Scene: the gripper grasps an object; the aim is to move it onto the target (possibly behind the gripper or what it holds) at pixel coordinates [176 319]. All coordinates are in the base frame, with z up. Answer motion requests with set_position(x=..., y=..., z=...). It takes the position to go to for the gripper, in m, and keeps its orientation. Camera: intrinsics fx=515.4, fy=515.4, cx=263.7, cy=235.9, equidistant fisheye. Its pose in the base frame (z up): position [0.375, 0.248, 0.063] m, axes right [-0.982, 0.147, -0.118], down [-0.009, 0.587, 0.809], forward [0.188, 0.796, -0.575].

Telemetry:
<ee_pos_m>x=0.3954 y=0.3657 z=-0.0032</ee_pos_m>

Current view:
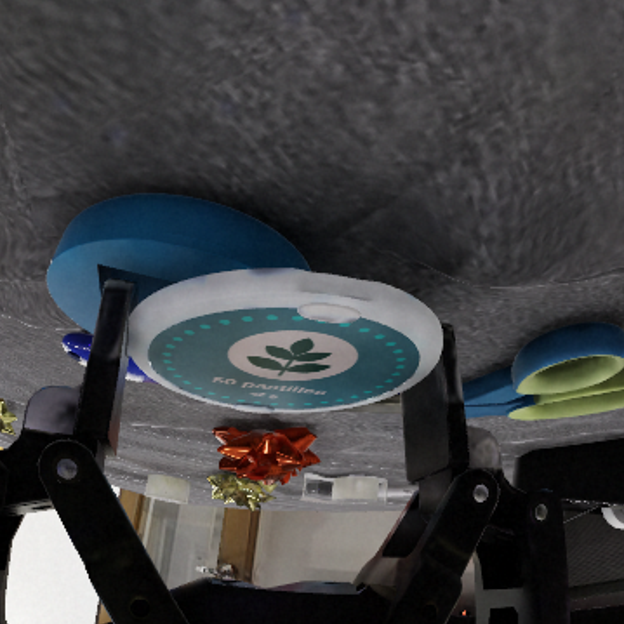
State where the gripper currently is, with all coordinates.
x=0.3954 y=0.3657 z=-0.0032
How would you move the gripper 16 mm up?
set_position(x=0.3954, y=0.3657, z=0.0128)
